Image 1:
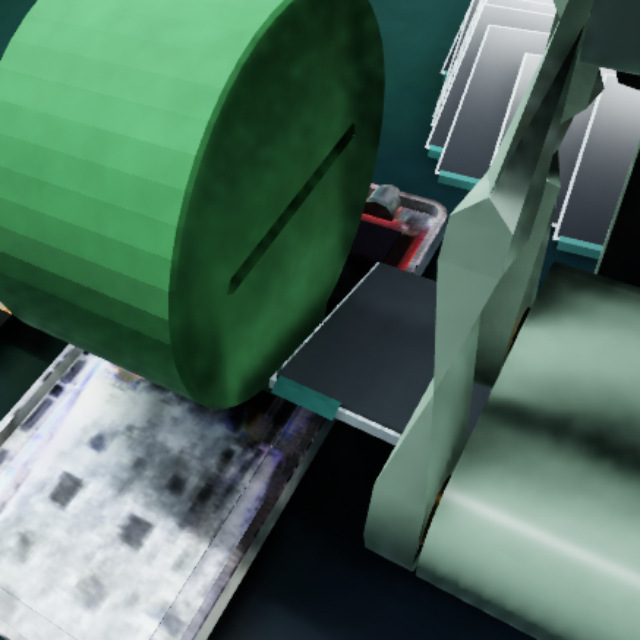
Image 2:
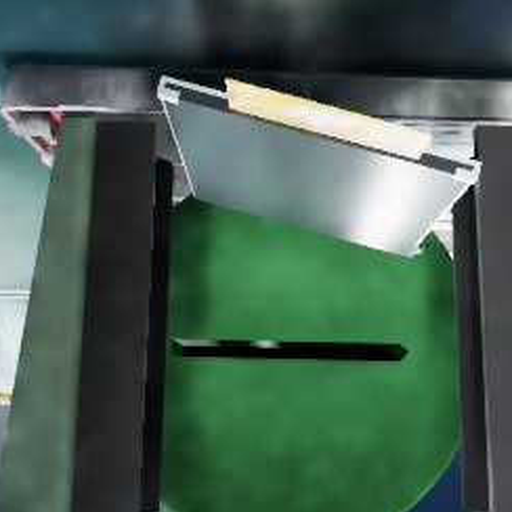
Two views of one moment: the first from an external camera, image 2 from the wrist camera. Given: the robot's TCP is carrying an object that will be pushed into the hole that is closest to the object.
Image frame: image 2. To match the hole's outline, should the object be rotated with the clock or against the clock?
against
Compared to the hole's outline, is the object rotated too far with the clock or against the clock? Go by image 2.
with
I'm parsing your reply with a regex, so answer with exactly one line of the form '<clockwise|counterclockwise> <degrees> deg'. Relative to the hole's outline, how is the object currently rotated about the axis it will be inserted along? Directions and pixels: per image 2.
clockwise 14 deg
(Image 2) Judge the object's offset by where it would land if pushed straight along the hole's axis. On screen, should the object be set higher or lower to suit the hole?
lower
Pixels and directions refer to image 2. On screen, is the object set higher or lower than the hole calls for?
higher
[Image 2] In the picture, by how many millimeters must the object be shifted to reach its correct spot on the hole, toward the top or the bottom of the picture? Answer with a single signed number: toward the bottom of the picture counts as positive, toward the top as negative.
+23.5 mm
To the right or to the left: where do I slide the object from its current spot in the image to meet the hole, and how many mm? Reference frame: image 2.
To the left, 3.0 mm
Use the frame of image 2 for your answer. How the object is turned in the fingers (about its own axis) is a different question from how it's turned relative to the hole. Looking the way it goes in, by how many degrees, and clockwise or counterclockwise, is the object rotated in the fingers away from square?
It's rotated 15° clockwise away from square.
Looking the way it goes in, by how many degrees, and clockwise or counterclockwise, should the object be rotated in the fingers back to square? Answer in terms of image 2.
It should be rotated 15° counterclockwise back to square.
